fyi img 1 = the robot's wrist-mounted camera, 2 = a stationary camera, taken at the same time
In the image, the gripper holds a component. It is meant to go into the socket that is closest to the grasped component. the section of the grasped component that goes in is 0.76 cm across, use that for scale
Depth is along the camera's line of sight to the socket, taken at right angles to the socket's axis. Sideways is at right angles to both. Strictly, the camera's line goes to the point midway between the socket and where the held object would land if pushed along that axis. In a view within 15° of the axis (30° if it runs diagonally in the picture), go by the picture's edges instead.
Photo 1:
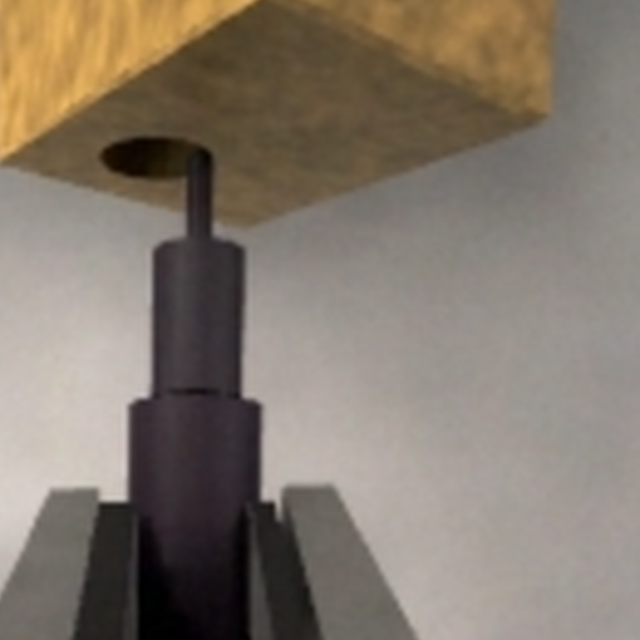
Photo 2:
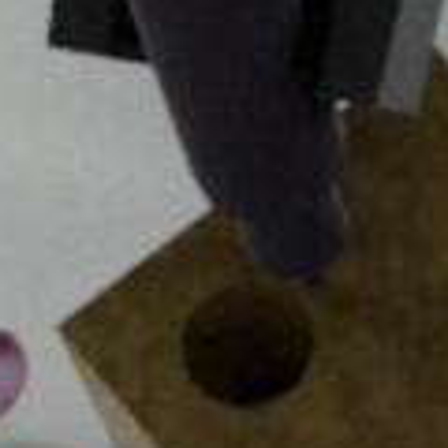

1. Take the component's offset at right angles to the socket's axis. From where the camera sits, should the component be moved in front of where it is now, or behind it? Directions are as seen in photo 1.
behind

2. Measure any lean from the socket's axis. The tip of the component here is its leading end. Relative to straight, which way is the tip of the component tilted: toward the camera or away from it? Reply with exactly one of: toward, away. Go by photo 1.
away

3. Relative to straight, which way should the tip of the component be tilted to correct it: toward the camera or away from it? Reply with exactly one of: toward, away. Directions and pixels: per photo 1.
toward

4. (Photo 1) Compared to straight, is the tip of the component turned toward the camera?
No

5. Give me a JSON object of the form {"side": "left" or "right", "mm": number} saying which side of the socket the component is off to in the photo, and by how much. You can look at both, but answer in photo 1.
{"side": "right", "mm": 3.7}

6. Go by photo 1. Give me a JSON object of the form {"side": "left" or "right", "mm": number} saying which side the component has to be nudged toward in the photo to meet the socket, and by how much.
{"side": "left", "mm": 3.7}
